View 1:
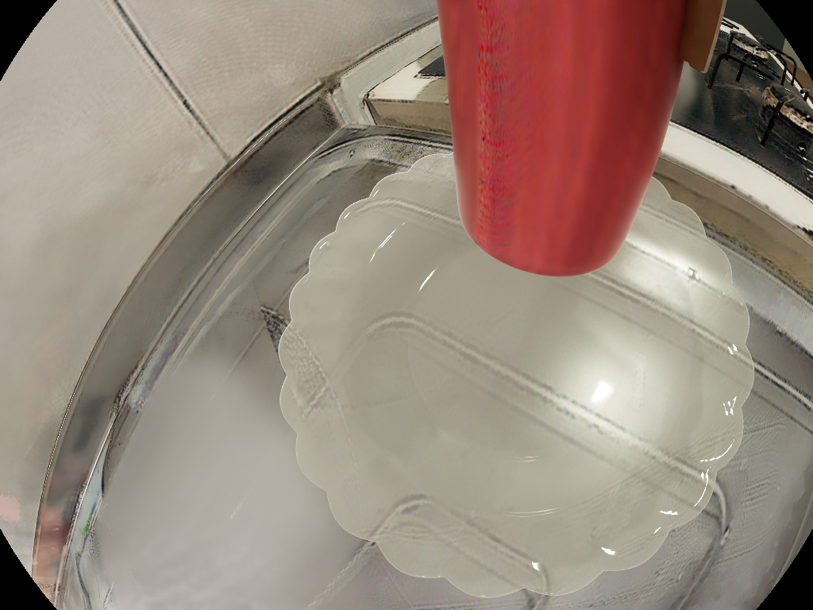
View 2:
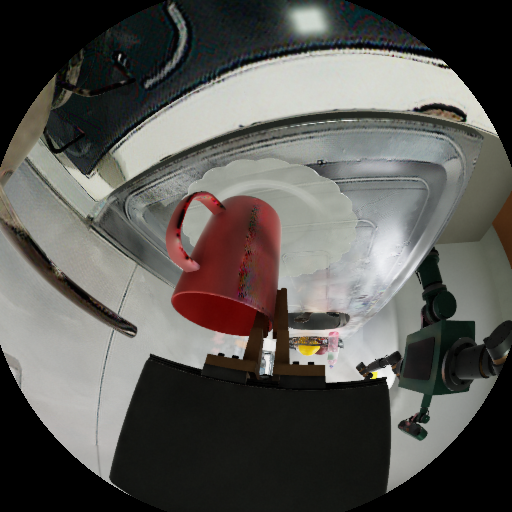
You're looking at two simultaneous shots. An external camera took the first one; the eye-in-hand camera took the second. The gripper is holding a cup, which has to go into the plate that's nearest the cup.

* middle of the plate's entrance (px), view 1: [522, 303]
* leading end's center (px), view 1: [541, 214]
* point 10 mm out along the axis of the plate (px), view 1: [523, 290]
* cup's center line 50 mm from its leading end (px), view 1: [556, 105]
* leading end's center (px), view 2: [246, 223]
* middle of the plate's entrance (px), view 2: [266, 239]
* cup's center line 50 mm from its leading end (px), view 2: [235, 259]
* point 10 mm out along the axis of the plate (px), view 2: [265, 245]
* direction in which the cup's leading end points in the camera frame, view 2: [0.15, -0.74, 0.65]
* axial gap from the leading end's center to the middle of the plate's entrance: 7.4 mm
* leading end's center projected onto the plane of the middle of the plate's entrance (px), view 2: [247, 218]
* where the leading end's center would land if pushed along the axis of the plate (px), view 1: [540, 225]

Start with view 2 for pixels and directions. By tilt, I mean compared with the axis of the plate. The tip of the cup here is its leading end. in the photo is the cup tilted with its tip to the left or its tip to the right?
right

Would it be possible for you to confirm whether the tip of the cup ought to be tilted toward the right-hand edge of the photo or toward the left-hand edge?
It ought to be tilted toward the left-hand edge.

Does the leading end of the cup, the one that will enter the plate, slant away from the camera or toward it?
away

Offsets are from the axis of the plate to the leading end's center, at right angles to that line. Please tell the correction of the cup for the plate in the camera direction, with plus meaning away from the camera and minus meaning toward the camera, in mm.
+32.4 mm
